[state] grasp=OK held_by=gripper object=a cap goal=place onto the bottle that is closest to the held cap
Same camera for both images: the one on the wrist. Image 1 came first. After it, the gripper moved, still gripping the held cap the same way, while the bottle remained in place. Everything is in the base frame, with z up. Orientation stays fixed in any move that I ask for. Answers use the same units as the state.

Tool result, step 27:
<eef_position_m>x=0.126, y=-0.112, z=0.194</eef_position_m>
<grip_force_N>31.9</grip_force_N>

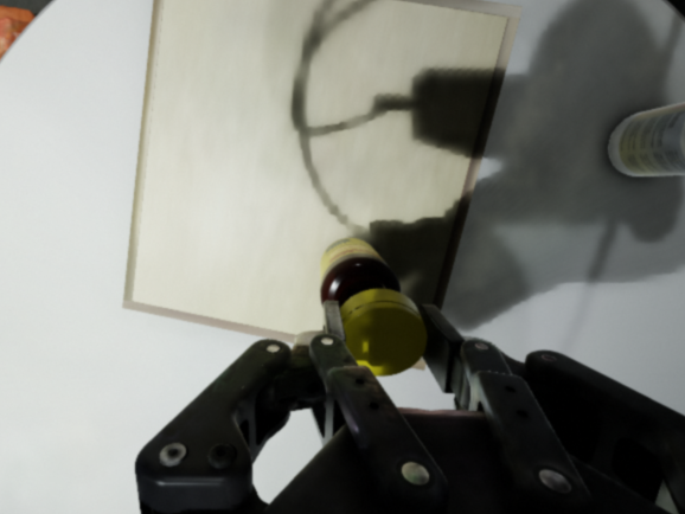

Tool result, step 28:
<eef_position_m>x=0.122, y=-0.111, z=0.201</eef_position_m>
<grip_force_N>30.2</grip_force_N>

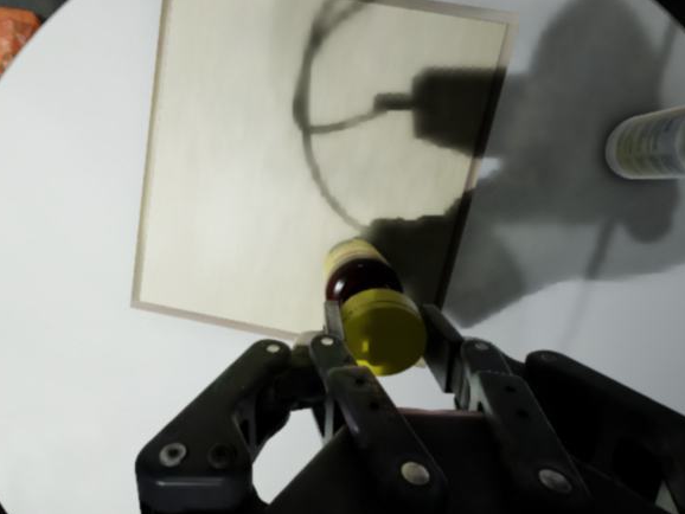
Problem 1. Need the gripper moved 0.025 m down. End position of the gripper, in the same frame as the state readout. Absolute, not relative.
x=0.122, y=-0.111, z=0.176
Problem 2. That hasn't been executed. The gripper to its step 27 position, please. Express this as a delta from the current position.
x=0.004, y=-0.001, z=-0.007
